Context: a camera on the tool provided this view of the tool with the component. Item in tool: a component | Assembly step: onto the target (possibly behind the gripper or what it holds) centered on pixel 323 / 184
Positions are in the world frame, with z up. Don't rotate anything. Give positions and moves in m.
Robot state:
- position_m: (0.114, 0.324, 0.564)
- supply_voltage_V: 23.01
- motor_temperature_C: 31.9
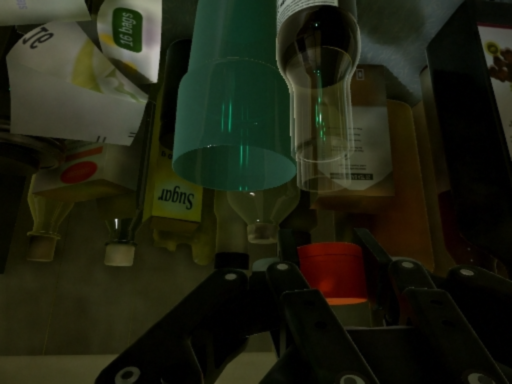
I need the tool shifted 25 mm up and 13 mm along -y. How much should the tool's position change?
(0.000, -0.013, 0.025)
